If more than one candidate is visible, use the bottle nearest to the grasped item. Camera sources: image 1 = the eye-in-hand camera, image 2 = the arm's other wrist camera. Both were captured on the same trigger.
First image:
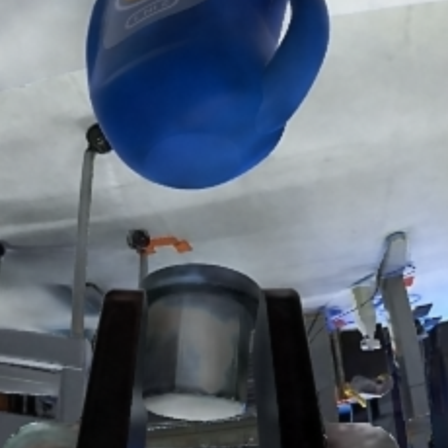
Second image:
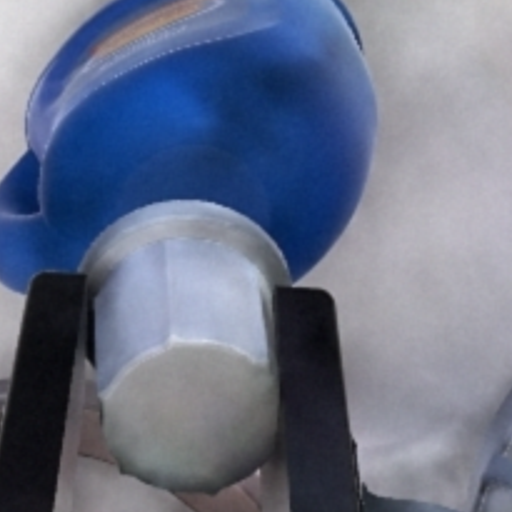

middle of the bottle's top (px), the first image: (194, 163)
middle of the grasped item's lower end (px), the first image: (200, 297)
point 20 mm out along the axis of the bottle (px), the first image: (197, 237)
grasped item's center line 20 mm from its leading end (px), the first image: (193, 388)
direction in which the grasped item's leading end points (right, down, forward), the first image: [0.09, -0.68, 0.73]
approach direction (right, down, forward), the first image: [-0.01, -0.79, 0.61]
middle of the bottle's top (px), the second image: (190, 219)
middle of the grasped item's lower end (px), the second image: (182, 294)
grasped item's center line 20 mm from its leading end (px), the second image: (191, 397)
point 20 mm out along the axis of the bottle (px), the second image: (186, 268)
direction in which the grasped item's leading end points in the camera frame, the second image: [-0.02, -0.36, 0.93]
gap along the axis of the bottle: 33 mm
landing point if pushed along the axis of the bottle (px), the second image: (190, 208)
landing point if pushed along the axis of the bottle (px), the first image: (195, 167)
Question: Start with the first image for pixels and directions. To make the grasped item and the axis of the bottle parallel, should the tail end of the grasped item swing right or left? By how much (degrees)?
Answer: right, 5°
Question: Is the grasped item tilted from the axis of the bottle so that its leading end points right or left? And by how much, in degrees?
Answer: right, 5°
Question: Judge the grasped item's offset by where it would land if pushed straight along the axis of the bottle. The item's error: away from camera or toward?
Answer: Away from the camera.
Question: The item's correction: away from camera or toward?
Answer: Toward the camera.
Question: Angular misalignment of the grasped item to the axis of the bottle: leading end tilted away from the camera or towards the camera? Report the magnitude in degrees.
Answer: away, 10°
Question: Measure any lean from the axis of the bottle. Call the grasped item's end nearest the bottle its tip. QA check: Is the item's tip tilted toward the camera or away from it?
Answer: The tip is tilted 10° away from the camera.
